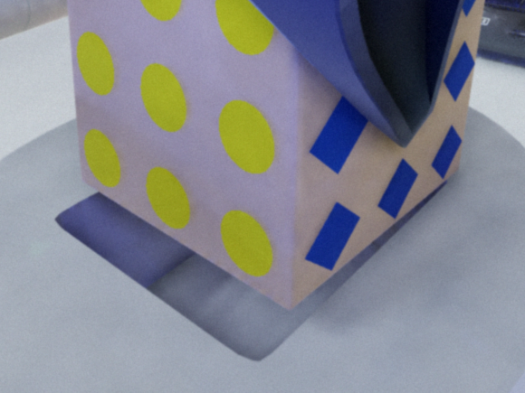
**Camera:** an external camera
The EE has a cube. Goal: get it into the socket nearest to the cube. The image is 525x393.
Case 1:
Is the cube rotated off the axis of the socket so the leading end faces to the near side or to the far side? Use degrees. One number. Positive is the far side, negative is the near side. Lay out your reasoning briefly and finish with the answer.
If it were straight, the cube would be seen about 54° from end-on
It's seen about 57° from end-on
Its rear end leans 57 - 54 = 3° to the far side, so its leading end points to the near side
=> -3

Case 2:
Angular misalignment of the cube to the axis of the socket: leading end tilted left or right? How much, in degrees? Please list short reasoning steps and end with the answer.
Leading end at [286, 178]
30 mm back along its center line: [291, 51]
If it were straight, that would be at [278, 54]
The difference has a component of 13.6 px right
At about 5.17 px/mm, that's 13.6 / 5.17 = 2.6 mm
Its rear end leans asin(2.6 / 30) = 5° that way, so its leading end points left
=> left, 5°
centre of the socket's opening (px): [266, 195]
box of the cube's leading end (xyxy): [80, 99, 459, 319]
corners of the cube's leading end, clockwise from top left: [80, 185], [285, 99], [459, 172], [288, 319]
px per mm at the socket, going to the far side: 2.8
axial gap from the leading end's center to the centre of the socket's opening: 4.1 mm
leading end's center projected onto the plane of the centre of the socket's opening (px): [287, 193]
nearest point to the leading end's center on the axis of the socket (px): [265, 180]
